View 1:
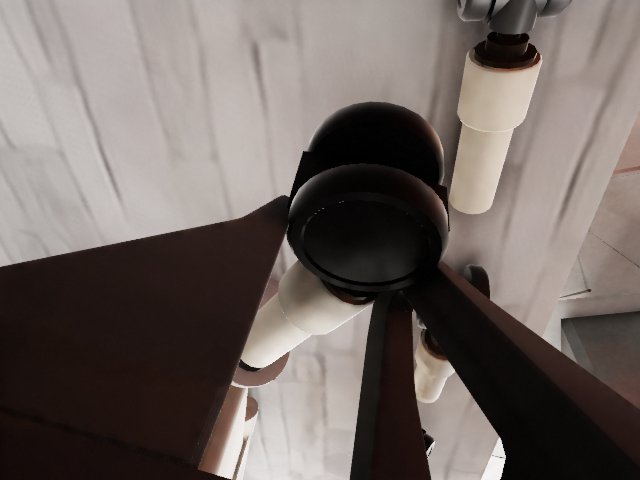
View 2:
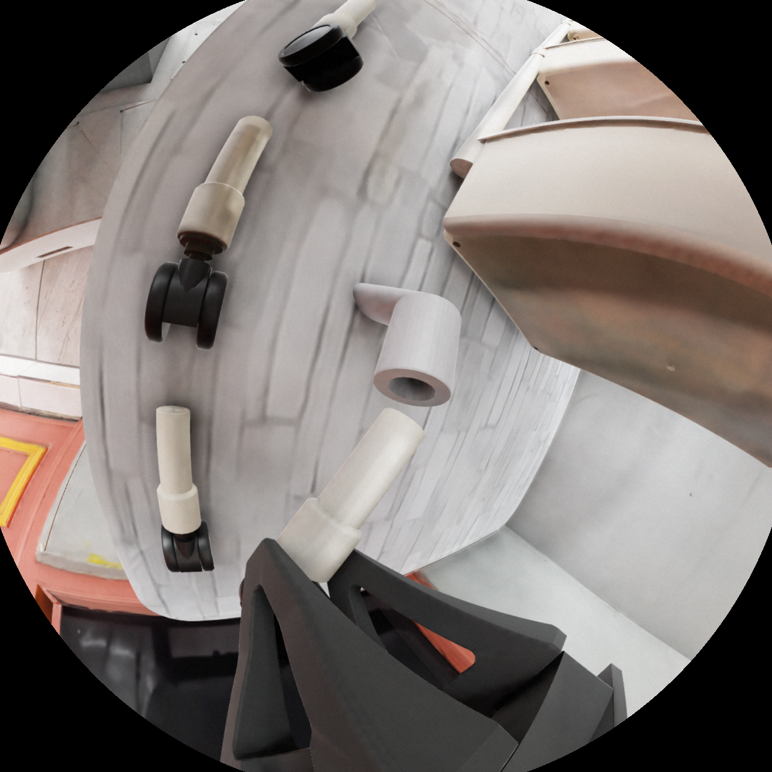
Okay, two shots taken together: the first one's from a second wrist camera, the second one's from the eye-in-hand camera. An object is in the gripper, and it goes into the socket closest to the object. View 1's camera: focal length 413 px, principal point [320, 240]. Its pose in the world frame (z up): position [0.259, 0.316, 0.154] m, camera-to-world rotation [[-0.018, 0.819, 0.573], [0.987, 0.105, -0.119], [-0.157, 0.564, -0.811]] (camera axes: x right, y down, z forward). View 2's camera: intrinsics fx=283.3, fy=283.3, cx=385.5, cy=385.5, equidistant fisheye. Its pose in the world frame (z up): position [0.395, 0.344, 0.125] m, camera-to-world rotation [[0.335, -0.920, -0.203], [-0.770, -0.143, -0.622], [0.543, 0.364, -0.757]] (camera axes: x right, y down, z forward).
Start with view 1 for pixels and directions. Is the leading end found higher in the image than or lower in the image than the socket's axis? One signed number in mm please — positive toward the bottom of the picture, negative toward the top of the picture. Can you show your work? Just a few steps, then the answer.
Leading end at [256, 344], socket at [253, 347]
Gap along the axis ≈ 11.7 mm
Pushed straight in, it lands at [252, 347]
Its miss has a component of 0.2 px toward the bottom of the picture
Scale that way ≈ 2.84 px/mm
Offset = 0.2 / 2.84 = 0.1 mm
So: 0.1
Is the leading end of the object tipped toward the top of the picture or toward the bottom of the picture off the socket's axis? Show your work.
Leading end at [256, 344]
50 mm back along its center line: [335, 279]
If it were straight, that would be at [281, 323]
The difference has a component of 49.9 px toward the top of the picture
At about 4.14 px/mm, that's 49.9 / 4.14 = 12.1 mm
Its back end leans asin(12.1 / 50) = 14° that way, so its leading end points toward the bottom of the picture
So: Down
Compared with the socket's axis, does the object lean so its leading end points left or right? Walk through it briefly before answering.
Leading end at [256, 344]
50 mm back along its center line: [335, 279]
If it were straight, that would be at [281, 323]
The difference has a component of 56.8 px right
At about 4.07 px/mm, that's 56.8 / 4.07 = 14.0 mm
Its back end leans asin(14.0 / 50) = 16° that way, so its leading end points left
So: Left
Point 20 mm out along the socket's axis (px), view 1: [260, 342]
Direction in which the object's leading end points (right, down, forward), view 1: [-0.50, 0.51, 0.70]
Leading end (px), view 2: [405, 422]
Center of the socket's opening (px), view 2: [411, 389]
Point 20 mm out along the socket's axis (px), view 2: [398, 446]
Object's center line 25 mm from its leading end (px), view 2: [358, 486]
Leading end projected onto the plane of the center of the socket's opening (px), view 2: [412, 390]
